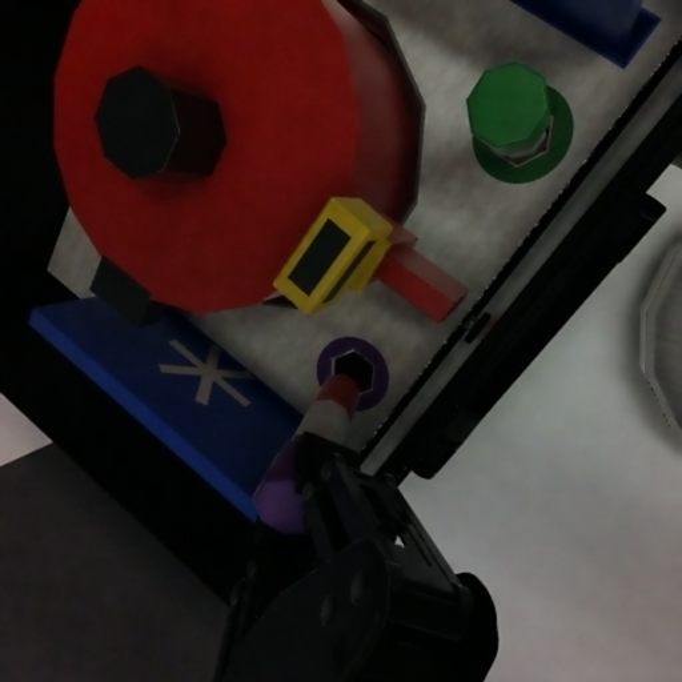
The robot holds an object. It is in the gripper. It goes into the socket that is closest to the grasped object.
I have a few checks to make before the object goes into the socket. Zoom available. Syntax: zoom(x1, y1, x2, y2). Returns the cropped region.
zoom(260, 290, 430, 460)
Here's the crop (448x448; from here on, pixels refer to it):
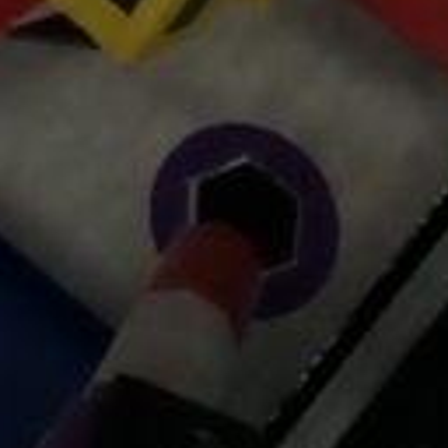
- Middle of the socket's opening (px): [242, 223]
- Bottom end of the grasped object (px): [225, 243]
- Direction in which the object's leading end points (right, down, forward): [0.21, -0.35, 0.91]
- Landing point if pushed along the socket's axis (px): [229, 239]
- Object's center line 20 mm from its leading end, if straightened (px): [176, 282]
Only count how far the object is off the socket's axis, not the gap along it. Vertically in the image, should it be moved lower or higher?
Higher
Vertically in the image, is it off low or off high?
Low
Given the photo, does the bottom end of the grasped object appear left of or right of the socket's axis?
Left
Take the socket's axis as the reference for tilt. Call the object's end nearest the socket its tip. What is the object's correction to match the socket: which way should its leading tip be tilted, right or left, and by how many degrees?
Right, 10 degrees
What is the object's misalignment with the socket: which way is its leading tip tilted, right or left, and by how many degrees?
Left, 10 degrees
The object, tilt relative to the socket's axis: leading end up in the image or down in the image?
Up
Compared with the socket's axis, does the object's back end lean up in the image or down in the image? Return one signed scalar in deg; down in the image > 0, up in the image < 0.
7
